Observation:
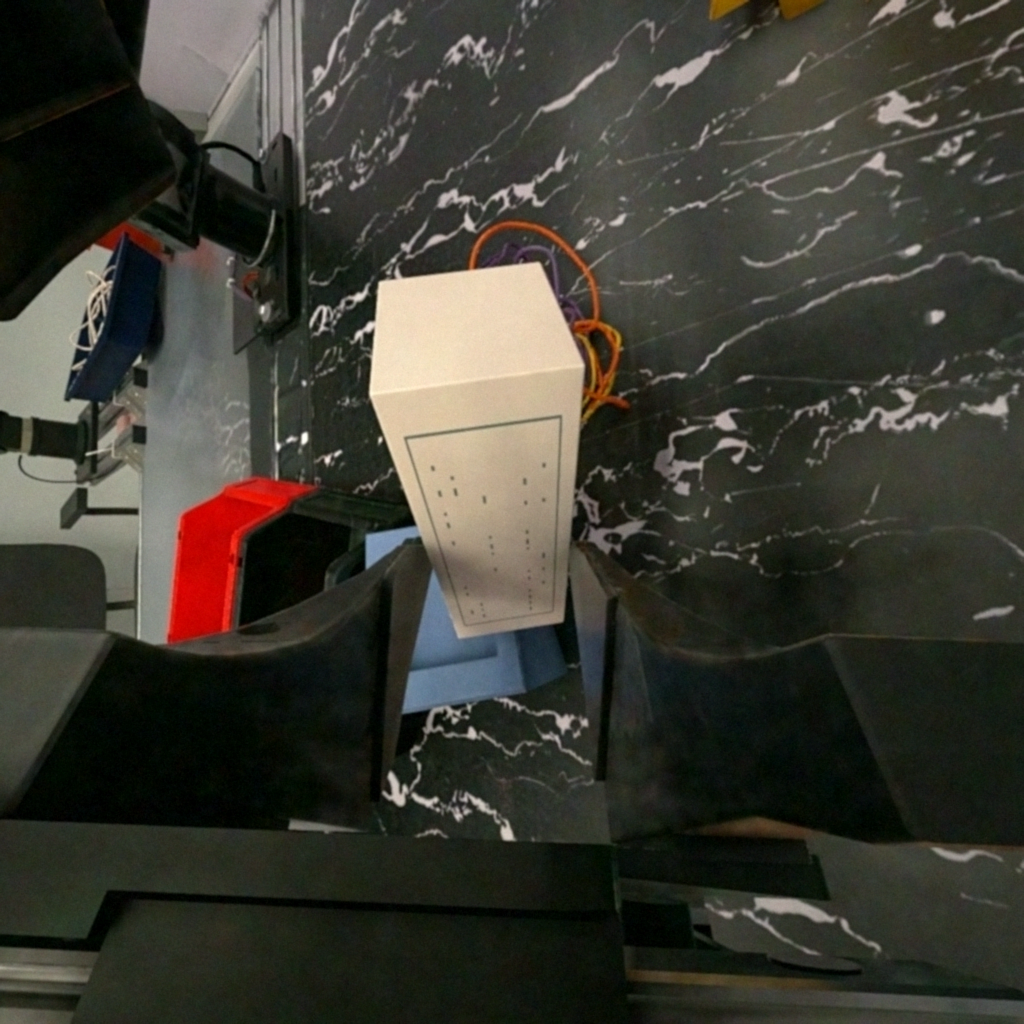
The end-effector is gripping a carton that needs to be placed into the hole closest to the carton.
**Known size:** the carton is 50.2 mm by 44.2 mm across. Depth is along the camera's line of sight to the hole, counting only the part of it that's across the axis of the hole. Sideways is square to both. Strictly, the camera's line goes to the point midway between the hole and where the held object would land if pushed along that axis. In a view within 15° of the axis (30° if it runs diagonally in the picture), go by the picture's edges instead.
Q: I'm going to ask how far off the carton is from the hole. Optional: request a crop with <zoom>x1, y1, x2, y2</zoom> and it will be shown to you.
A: <zoom>240, 290, 830, 880</zoom>
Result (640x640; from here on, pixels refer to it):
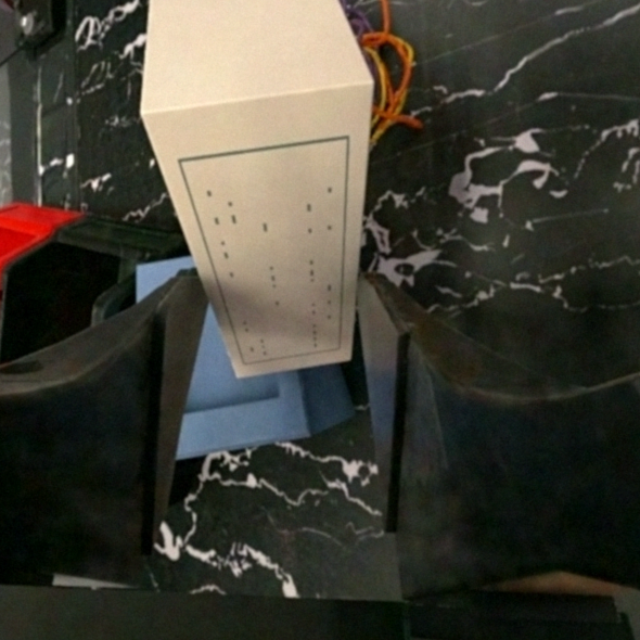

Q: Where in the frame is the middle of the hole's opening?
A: (218, 345)

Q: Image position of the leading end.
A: (285, 313)

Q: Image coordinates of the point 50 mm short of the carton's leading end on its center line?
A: (275, 237)

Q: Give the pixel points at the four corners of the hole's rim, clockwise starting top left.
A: (164, 298), (264, 280), (279, 397), (167, 417)

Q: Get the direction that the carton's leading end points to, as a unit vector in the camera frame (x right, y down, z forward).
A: [0.05, 0.62, 0.78]

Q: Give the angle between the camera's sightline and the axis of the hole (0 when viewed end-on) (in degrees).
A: 20°

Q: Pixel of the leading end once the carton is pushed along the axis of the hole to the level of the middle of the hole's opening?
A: (288, 323)

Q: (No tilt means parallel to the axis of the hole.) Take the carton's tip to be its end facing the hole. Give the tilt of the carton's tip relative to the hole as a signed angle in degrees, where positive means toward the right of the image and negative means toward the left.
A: -7°

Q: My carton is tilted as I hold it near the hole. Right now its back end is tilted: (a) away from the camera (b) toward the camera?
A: a
